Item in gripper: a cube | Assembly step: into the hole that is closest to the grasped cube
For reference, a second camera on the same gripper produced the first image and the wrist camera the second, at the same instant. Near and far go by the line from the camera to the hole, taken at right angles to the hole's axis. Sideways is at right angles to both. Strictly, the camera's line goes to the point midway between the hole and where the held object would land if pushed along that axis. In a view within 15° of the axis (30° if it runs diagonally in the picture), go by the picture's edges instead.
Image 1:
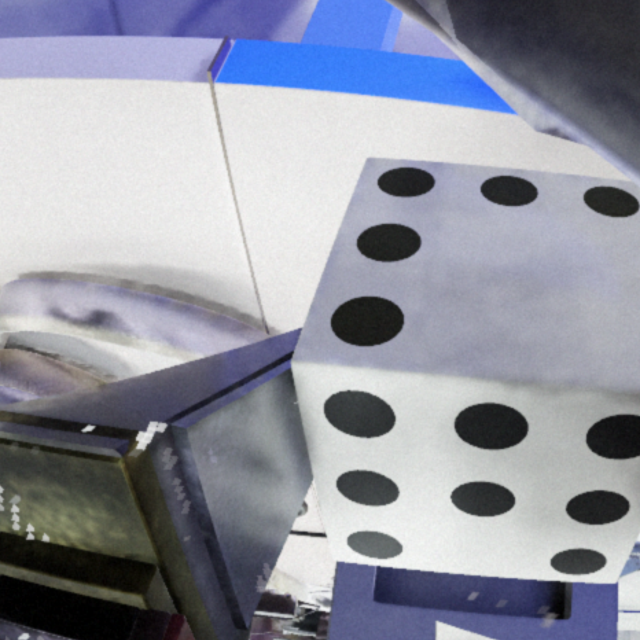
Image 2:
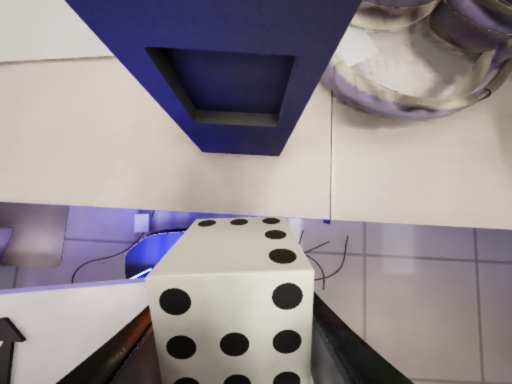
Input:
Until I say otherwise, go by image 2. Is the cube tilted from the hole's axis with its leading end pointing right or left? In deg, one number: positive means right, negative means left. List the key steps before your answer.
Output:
Leading end at [236, 235]
50 mm back along its center line: [241, 320]
If it were straight, that would be at [230, 343]
The difference has a component of 10.9 px right
At about 1.97 px/mm, that's 10.9 / 1.97 = 5.5 mm
Its back end leans asin(5.5 / 50) = 6° that way, so its leading end points left
Answer: -6
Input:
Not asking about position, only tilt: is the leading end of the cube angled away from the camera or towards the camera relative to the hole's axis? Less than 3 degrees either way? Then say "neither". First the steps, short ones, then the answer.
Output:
If it were straight, the cube would be seen about 99° from end-on
It's seen about 115° from end-on
Its back end leans 115 - 99 = 16° away from the camera, so its leading end points towards the camera
Answer: towards
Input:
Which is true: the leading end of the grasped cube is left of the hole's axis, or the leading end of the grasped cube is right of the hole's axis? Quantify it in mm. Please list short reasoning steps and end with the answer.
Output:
Leading end at [236, 235], hole at [231, 99]
Gap along the axis ≈ 76.3 mm
Pushed straight in, it lands at [244, 90]
Its miss has a component of 12.6 px right
Scale that way ≈ 1.82 px/mm
Offset = 12.6 / 1.82 = 6.9 mm
Answer: 6.9 mm right
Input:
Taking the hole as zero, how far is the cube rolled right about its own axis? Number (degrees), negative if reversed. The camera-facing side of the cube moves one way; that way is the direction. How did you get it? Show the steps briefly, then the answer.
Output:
Across its leading end, its midline runs from [177, 238] to [294, 233]
Matched to the hole, that would run from [178, 237] to [294, 233]
So it's rolled about 1° right
Answer: 1
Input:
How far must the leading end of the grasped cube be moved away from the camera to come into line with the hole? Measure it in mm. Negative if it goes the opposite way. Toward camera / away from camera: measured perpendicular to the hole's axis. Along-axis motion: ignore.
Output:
9.7
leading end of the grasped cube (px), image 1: [482, 462]
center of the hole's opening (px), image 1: [479, 517]
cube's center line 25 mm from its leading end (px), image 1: [490, 387]
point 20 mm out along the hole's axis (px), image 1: [487, 500]
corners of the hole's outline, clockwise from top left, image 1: [394, 417], [576, 438], [571, 620], [371, 601]
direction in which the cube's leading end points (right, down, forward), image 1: [-0.08, 0.71, 0.70]
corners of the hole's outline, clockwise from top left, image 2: [142, 46], [301, 56], [278, 127], [194, 122]
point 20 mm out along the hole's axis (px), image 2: [229, 132]
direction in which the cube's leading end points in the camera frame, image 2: [-0.03, -0.98, -0.19]
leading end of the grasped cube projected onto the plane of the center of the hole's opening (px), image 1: [453, 540]
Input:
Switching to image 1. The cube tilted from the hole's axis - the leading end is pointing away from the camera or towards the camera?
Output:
towards
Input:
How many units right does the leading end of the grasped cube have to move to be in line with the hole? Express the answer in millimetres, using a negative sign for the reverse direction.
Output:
5.0
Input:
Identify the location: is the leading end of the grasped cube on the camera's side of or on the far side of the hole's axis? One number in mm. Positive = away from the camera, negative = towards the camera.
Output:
-10.8
